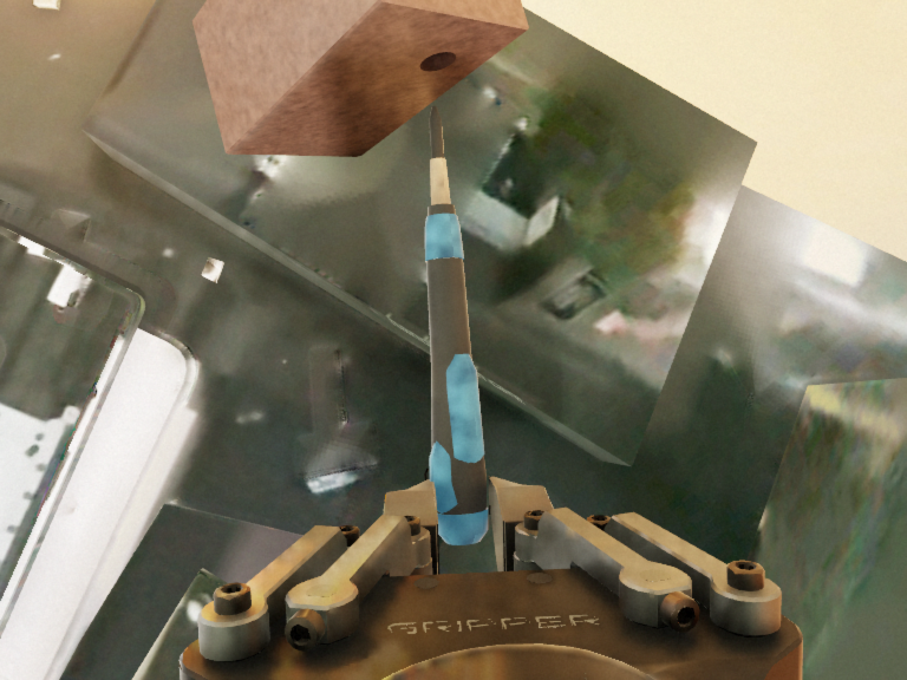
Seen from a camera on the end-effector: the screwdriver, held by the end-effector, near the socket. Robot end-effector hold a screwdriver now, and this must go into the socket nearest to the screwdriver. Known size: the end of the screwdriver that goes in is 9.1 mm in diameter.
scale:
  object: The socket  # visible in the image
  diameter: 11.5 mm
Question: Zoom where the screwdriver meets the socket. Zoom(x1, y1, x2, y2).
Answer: zoom(270, 0, 550, 280)
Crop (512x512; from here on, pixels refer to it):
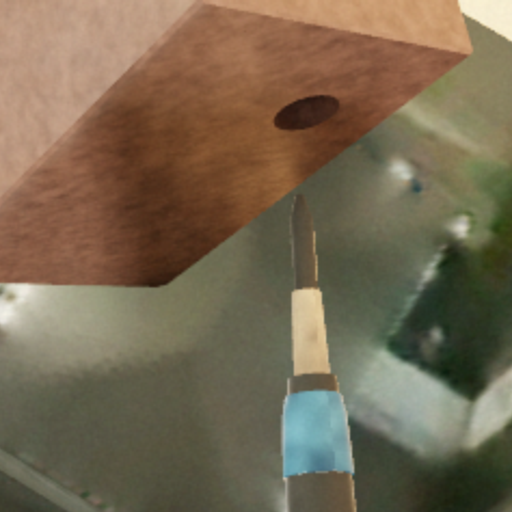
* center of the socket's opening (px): [306, 113]
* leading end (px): [299, 195]
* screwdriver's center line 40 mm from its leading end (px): [316, 439]
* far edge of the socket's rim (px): [310, 127]
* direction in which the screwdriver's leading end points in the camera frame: [-0.07, -1.00, 0.05]
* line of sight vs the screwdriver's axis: 70.5 degrees
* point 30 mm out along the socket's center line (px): [353, 281]
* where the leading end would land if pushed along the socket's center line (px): [274, 103]
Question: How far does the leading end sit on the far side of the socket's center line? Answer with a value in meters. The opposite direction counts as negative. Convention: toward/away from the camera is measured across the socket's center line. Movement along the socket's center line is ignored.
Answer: -0.0073
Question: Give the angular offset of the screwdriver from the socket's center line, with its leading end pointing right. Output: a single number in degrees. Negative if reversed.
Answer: 11.6
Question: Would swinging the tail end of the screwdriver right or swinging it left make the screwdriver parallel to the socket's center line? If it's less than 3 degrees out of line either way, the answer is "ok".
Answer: right
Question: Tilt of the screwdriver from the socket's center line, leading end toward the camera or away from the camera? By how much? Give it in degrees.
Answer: toward, 1.3 degrees
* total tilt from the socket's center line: 11.7 degrees
